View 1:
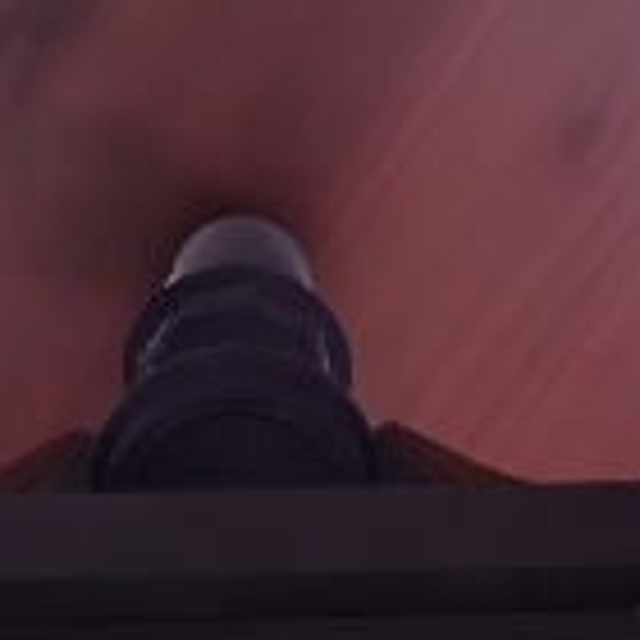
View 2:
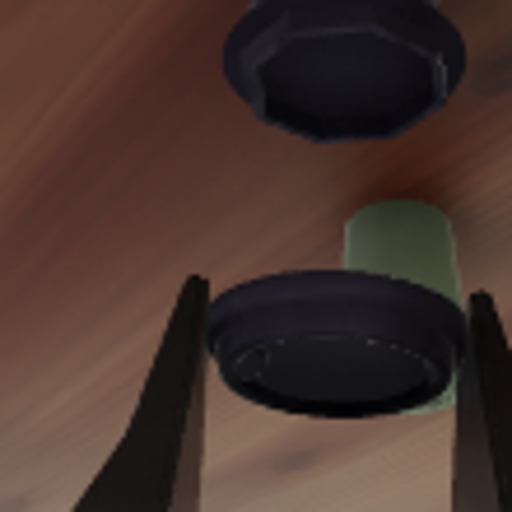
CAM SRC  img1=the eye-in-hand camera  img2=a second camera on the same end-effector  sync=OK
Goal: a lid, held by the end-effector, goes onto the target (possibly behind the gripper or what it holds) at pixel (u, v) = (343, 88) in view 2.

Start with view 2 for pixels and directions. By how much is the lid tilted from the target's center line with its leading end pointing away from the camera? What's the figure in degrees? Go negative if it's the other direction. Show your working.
If it were straight, the lid would be seen about 66° from end-on
It's seen about 66° from end-on
Its rear end leans 66 - 66 = 0°
Final answer: 0

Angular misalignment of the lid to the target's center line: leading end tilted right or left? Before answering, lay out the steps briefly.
Leading end at (336, 329)
10 mm back along its center line: (334, 399)
If it were straight, that would be at (336, 399)
The difference has a component of 2.8 px left
At about 7.64 px/mm, that's 2.8 / 7.64 = 0.4 mm
Its rear end leans asin(0.4 / 10) = 2° that way, so its leading end points right
Final answer: Right

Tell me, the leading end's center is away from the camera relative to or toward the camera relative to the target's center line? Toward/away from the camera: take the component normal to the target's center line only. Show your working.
View 2: leading end at (336, 329), target at (343, 88)
View 1: leading end at (235, 479), target at (237, 387)
Let g be the gap along the axis, d the offset away from view 2's camera, and s the offset to the right in view 2
s ≈ -1.0 mm
In view 2 it looks 32.3 mm out along the axis: 0.82 g + 0.58 d = 32.3
In view 1 it looks 10.8 mm out along the axis: 0.49 g - 0.87 d + 0.09 s = 10.8
Solving: g = 34.5 mm, d = 6.9 mm
Final answer: Away
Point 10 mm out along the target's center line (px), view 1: (235, 423)
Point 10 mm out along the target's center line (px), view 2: (343, 147)
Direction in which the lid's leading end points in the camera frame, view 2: [0.01, -0.86, 0.52]
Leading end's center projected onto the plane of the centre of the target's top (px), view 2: (336, 116)
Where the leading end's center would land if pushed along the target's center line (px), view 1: (240, 344)
